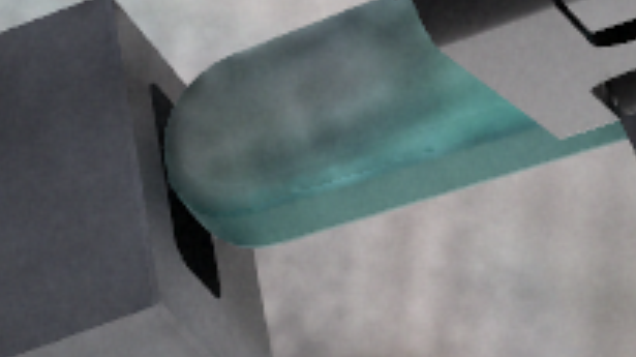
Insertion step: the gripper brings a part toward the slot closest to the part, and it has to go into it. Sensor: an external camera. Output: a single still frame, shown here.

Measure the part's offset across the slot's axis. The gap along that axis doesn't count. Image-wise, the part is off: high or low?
High
